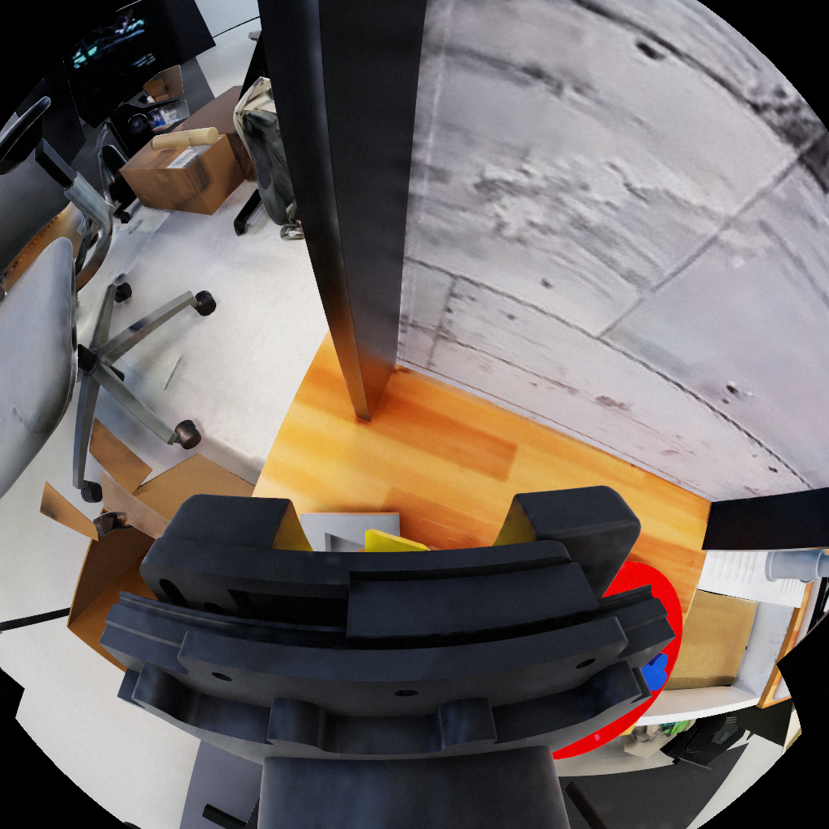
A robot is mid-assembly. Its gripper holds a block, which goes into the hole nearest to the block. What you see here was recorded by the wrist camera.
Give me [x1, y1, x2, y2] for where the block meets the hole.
[230, 420, 490, 680]
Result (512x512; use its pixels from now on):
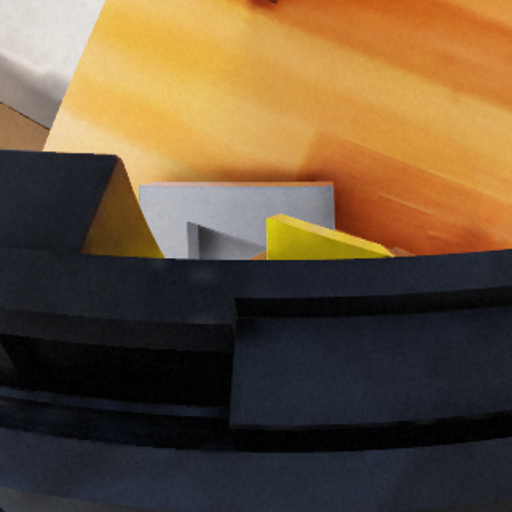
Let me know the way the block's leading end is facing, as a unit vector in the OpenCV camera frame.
[-0.05, 0.30, 0.95]
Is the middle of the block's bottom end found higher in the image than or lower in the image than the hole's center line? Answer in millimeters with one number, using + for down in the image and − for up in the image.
-8.0
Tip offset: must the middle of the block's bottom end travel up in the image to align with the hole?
No
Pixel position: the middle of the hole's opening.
[239, 303]
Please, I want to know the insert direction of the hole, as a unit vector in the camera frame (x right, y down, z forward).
[-0.06, 0.23, 0.97]
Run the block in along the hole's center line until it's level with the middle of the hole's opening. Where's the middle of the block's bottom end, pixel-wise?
[331, 280]
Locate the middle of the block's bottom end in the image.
[333, 301]
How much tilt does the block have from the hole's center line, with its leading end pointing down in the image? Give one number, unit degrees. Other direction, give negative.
4.5
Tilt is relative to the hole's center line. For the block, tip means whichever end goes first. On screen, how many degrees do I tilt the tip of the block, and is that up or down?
4.5°, up
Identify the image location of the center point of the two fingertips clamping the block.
[327, 264]
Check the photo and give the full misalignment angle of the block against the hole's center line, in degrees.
4.5 degrees
